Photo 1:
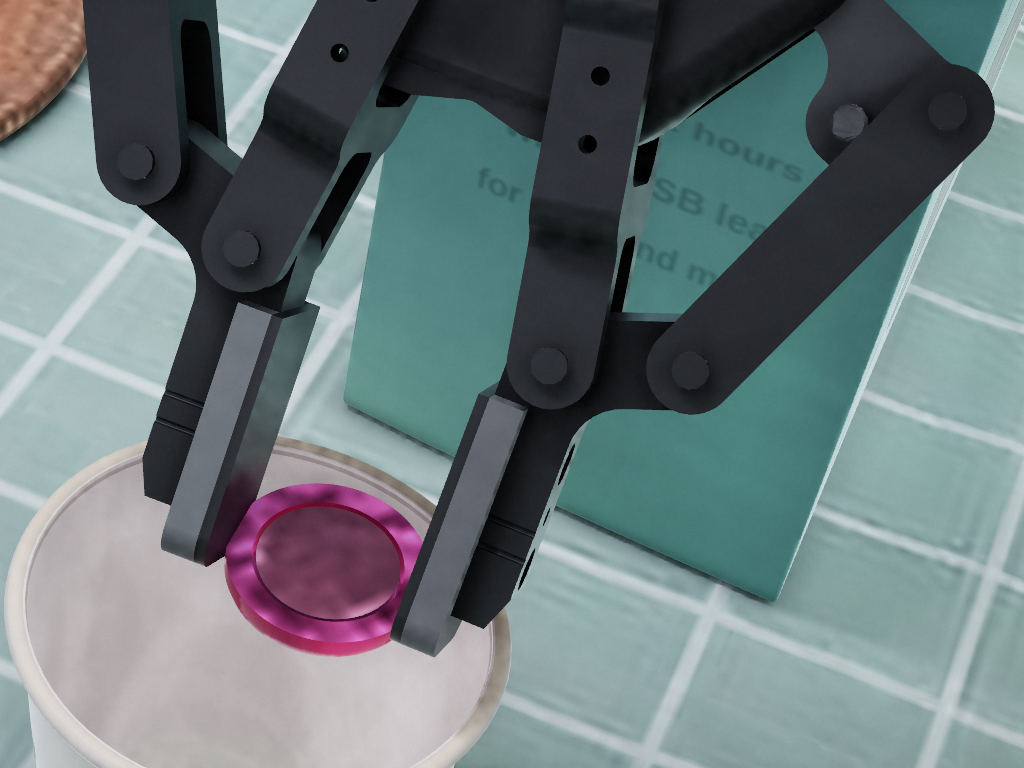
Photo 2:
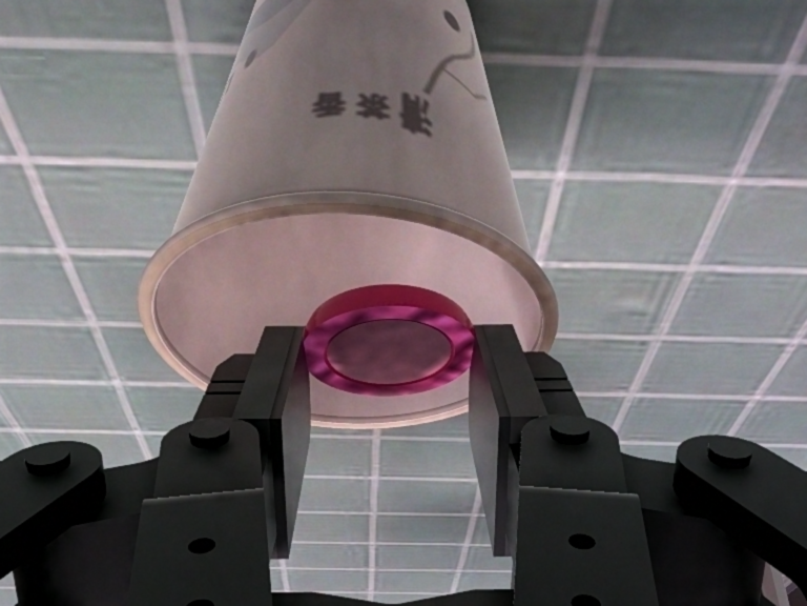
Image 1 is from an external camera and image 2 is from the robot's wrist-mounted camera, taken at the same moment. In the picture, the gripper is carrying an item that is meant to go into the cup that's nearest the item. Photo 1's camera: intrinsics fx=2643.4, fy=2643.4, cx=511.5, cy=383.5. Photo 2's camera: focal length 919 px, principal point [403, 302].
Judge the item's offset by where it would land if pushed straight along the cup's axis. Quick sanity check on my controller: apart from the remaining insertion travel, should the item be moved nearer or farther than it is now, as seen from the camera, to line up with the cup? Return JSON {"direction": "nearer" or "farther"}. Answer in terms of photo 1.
{"direction": "nearer"}

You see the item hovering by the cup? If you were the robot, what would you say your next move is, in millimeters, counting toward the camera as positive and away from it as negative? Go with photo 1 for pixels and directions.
+3.6 mm

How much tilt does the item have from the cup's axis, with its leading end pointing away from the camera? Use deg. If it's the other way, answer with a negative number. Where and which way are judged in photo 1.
1

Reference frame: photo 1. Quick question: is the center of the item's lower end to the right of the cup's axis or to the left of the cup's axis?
right

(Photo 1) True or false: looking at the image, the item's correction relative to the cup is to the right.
False
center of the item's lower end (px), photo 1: [323, 587]
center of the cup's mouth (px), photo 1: [263, 605]
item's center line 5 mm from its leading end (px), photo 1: [327, 565]
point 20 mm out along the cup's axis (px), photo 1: [278, 510]
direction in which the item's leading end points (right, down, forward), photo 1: [-0.18, 0.70, 0.69]
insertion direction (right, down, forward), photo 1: [-0.17, 0.71, 0.68]
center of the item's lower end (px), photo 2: [389, 325]
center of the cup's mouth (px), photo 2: [350, 334]
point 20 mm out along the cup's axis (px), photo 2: [346, 435]
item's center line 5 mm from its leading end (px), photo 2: [389, 350]
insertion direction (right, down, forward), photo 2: [0.00, -0.81, 0.58]
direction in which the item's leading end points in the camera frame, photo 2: [-0.02, -0.82, 0.57]
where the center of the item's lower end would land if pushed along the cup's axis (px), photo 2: [389, 316]
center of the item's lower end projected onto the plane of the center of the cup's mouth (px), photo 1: [321, 596]
